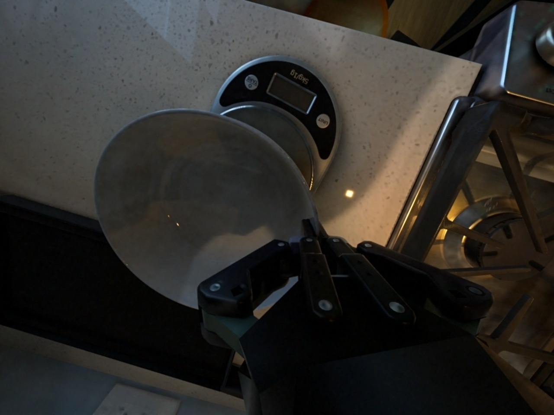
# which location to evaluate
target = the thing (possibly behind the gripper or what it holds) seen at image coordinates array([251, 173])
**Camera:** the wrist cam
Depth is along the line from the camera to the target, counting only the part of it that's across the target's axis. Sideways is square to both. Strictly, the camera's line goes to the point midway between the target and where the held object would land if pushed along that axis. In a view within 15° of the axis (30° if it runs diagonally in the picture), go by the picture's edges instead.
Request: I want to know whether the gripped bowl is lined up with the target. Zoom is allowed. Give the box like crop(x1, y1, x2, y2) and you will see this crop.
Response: crop(120, 90, 410, 380)
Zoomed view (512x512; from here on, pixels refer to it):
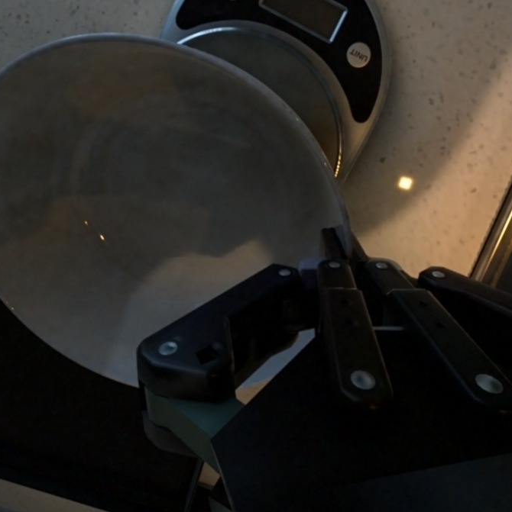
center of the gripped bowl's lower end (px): [197, 198]
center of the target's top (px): [232, 147]
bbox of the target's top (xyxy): [126, 27, 343, 250]
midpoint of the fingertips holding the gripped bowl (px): [334, 247]
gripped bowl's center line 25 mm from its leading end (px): [183, 215]
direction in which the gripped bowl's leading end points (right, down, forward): [0.10, -0.41, 0.91]
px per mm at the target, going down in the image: 1.6
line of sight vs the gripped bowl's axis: 29.4°

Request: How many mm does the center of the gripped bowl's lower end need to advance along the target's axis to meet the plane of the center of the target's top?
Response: Can't tell exactly from nearly end-on: probably 13 to 37 mm. A side view would settle it.
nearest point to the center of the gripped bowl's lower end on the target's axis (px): [227, 149]
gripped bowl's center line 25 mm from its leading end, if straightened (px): [184, 207]
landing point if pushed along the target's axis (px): [205, 192]

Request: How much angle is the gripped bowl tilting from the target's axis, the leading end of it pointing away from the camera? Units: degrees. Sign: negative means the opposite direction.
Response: -6.9

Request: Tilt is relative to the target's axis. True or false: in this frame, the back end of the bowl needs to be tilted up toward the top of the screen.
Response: True

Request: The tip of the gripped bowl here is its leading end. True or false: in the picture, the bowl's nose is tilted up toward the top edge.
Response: True

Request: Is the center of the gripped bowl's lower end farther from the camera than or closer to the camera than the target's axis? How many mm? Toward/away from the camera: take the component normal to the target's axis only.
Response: 32 mm farther

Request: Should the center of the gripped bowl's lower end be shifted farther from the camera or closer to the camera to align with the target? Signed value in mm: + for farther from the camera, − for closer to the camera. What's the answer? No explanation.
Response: -32
